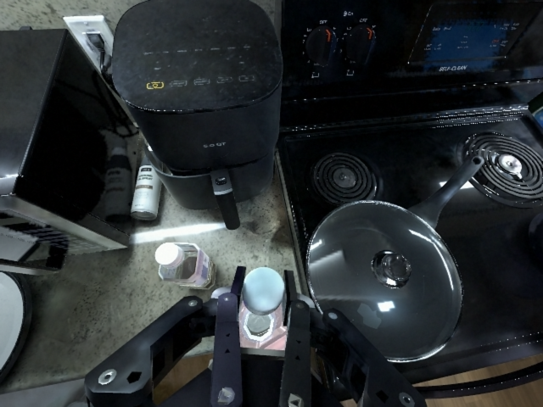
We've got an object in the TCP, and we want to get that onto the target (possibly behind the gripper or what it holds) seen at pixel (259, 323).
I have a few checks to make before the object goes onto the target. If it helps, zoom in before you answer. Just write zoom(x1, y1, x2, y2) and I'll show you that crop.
zoom(190, 240, 340, 390)
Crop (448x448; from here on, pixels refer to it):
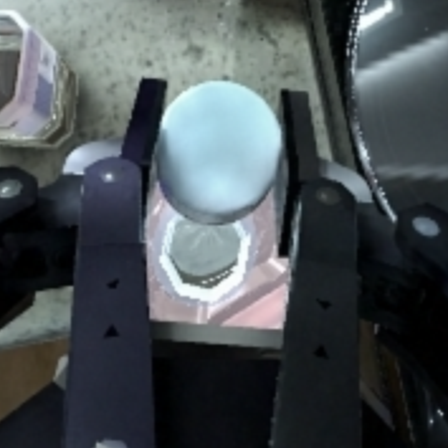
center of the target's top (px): (205, 250)
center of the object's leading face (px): (216, 159)
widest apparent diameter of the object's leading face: 128 px
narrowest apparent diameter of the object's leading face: 120 px
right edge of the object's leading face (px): (277, 159)
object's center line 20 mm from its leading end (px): (219, 148)
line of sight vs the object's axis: 7 deg

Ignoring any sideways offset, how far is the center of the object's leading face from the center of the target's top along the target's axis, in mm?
Unclear when looking along the axis: probably 22 to 46 mm. A side view would settle it.
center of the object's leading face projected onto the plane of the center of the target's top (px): (214, 165)

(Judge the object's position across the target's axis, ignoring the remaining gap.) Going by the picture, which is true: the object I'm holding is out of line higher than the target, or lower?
higher

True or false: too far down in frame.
False

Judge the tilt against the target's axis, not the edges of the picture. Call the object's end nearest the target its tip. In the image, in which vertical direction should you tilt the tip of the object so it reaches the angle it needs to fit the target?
Up
